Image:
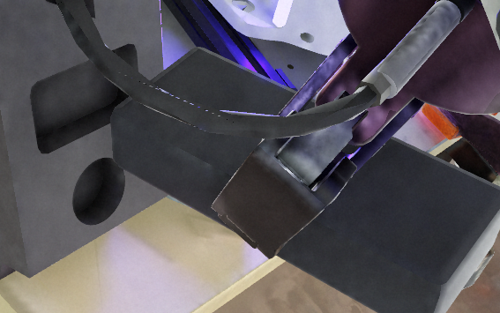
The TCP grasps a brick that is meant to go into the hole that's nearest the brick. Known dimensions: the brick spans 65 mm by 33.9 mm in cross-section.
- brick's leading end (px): [153, 102]
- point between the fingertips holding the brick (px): [286, 182]
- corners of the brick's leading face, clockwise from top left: [107, 109], [195, 43], [193, 95], [110, 162]
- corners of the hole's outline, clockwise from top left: [28, 85], [136, 40], [141, 108], [39, 157]
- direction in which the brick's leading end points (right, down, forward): [-0.80, -0.45, 0.39]
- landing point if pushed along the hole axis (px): [104, 84]
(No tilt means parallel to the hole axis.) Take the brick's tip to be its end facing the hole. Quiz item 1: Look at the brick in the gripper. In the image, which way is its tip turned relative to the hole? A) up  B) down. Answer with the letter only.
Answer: A
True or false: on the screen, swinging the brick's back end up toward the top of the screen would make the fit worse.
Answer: False
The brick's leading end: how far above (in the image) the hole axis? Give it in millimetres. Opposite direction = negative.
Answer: 8
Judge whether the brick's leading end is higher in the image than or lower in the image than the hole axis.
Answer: higher
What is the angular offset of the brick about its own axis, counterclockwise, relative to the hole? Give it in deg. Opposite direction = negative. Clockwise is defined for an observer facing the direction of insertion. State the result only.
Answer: 9
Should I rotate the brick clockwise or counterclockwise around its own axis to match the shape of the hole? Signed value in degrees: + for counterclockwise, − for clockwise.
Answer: -9
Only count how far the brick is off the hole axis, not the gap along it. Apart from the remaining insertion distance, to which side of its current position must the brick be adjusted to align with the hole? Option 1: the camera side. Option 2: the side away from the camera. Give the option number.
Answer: 1
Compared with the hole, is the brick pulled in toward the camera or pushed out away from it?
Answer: Pushed out
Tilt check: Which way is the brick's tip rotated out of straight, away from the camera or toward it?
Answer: The tip is rotated 10° toward the camera.
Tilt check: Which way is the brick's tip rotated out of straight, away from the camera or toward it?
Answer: The tip is rotated 10° toward the camera.
